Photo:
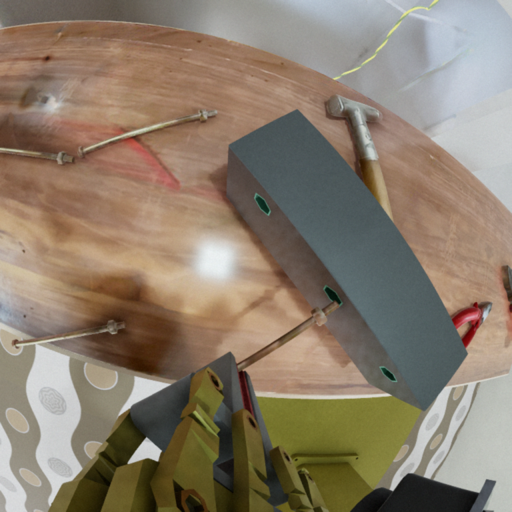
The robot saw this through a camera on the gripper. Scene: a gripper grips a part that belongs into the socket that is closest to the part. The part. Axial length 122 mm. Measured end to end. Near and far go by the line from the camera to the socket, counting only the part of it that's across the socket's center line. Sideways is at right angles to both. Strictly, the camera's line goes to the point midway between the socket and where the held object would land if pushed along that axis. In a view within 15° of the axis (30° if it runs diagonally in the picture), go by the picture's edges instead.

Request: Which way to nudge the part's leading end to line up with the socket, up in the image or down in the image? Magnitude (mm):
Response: 4.7 mm up
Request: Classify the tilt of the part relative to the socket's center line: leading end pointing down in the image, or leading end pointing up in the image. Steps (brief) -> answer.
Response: Leading end at (336, 303)
50 mm back along its center line: (259, 354)
If it were straight, that would be at (265, 363)
The difference has a component of 10.5 px up in the image
At about 1.88 px/mm, that's 10.5 / 1.88 = 5.6 mm
Its rear end leans asin(5.6 / 50) = 6° that way, so its leading end points down in the image
=> down
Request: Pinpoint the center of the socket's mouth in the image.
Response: (332, 296)
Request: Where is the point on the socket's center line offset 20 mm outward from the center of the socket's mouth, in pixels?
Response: (306, 319)
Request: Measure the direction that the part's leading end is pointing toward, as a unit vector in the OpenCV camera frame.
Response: [0.84, -0.54, 0.07]
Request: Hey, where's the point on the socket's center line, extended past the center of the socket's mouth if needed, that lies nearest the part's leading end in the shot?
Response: (330, 298)
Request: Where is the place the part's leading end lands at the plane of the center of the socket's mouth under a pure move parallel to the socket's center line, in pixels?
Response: (339, 301)
